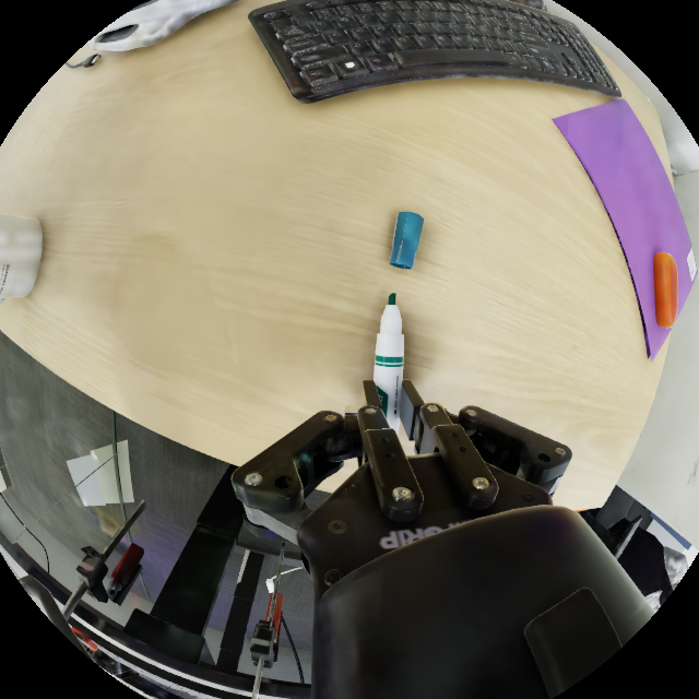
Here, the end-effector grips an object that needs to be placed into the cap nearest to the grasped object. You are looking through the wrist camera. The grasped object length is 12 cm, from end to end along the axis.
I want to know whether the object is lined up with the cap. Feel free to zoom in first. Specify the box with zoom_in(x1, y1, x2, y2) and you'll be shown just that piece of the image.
zoom_in(350, 250, 460, 360)
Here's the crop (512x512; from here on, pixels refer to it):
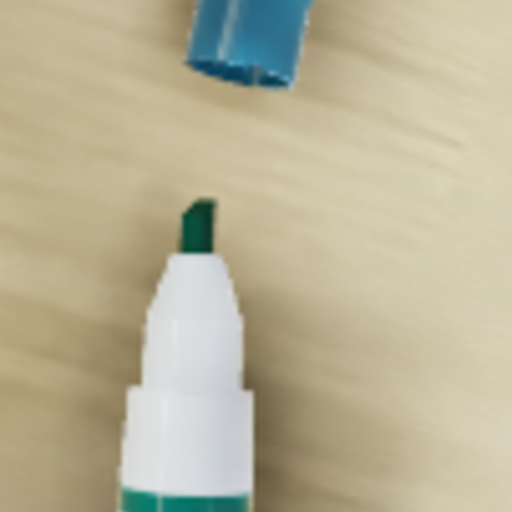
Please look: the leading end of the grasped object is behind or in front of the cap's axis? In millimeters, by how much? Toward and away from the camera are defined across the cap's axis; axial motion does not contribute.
Can't tell exactly from this view: somewhere between 11 mm in front and 5 mm behind. A closer look or another angle would help.
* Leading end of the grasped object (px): (201, 197)
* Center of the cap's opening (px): (239, 75)
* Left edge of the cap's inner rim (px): (190, 64)
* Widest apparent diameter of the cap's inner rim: 100 px
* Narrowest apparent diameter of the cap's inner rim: 19 px
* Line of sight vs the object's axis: 85°
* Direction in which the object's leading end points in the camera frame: [0.04, -0.99, -0.12]
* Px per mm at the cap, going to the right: 7.7
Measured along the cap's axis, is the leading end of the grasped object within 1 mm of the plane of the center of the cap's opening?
No
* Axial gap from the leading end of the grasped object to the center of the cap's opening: 17 mm
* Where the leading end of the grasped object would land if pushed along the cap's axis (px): (227, 69)
